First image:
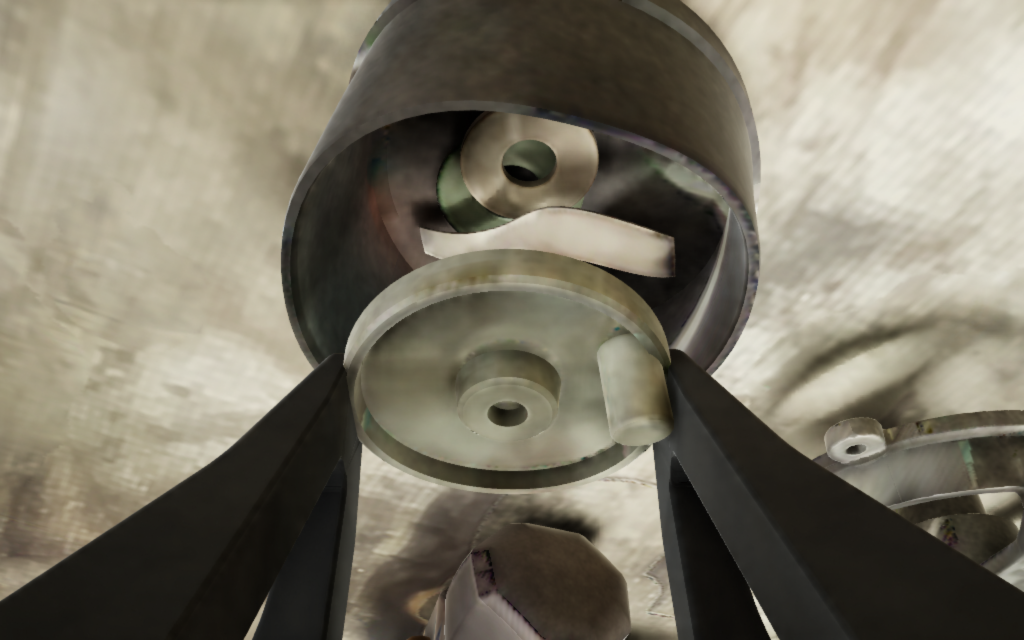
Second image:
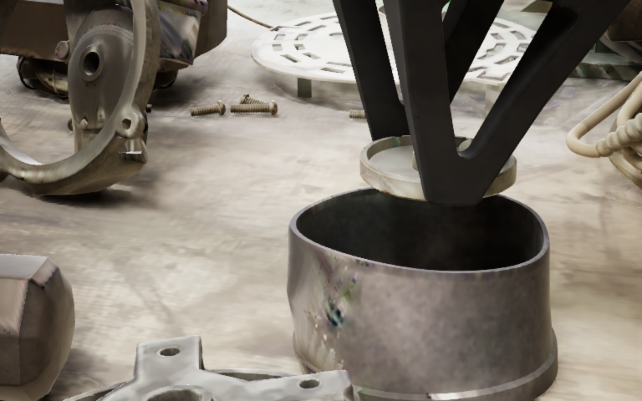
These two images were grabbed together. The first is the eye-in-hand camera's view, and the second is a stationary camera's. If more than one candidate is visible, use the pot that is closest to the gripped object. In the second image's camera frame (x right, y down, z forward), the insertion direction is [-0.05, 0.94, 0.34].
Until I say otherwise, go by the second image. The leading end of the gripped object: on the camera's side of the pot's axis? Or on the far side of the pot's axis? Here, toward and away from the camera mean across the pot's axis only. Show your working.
The second image: leading end at [435, 176], pot at [422, 224]
The first image: leading end at [506, 369], pot at [509, 316]
Let g be the gap along the axis, d the offset away from the second image's camera, and s the offset to the right in the second image
s ≈ 2.6 mm
In the second image it looks 13.5 mm out along the axis: 0.94 g + 0.35 d = 13.5
In the first image it looks -0.4 mm across the axis (right is positive): -0.93 d + 0.36 s = -0.4
Solving: g = 13.8 mm, d = 1.4 mm
Answer: far side
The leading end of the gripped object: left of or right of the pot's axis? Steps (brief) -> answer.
Leading end at [435, 176], pot at [422, 224]
Gap along the axis ≈ 13.9 mm
Pushed straight in, it lands at [432, 223]
Its miss has a component of 9.2 px right
Scale that way ≈ 3.56 px/mm
Offset = 9.2 / 3.56 = 2.6 mm
Answer: right
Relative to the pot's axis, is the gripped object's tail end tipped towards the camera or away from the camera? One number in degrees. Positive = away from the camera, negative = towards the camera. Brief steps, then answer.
If it were straight, the gripped object would be seen about 71° from end-on
It's seen about 72° from end-on
Its tail end leans 72 - 71 = 1° away from the camera, so its leading end points towards the camera
Answer: 1
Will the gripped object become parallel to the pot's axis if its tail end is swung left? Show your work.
Leading end at [435, 176]
10 mm back along its center line: [437, 142]
If it were straight, that would be at [438, 142]
The difference has a component of 1.2 px left
At about 3.62 px/mm, that's 1.2 / 3.62 = 0.3 mm
Its tail end leans asin(0.3 / 10) = 2° that way, so its leading end points right
Answer: no
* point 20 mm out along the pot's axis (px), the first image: [510, 417]
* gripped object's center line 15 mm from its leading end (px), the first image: [505, 458]
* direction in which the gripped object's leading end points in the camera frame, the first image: [0.01, -0.70, 0.72]
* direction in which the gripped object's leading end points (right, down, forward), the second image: [-0.01, 0.94, 0.33]
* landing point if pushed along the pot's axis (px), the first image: [506, 302]
